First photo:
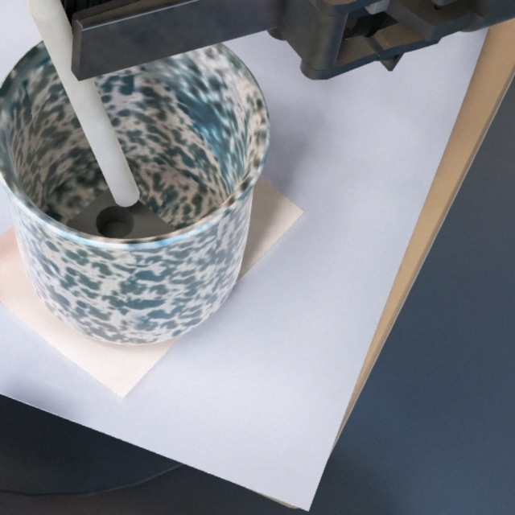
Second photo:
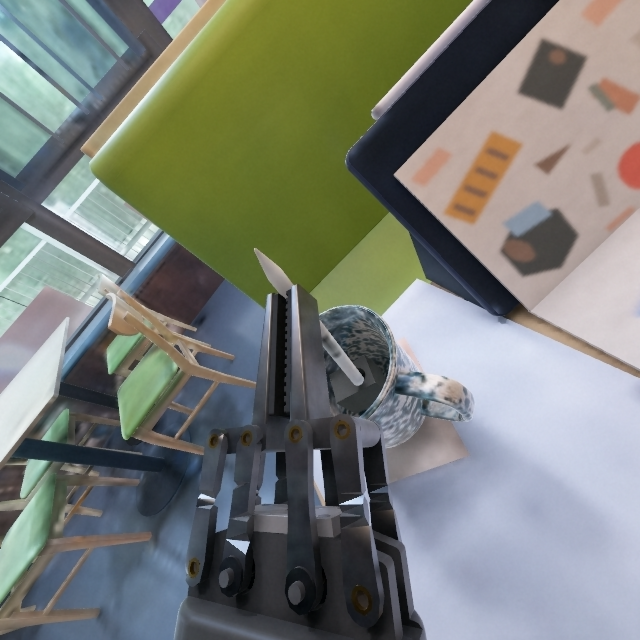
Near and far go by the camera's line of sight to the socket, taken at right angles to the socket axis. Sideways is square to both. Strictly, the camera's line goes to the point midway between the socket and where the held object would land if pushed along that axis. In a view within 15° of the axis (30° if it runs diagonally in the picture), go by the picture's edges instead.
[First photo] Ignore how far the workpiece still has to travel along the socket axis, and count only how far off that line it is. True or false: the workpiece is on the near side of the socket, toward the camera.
False
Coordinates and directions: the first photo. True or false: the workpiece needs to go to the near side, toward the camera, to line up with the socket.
True
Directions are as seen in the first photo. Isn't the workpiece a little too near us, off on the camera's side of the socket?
No
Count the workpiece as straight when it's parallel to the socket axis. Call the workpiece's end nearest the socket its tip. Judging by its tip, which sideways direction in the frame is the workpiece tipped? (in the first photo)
Right
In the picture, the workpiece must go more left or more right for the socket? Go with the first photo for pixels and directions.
More left
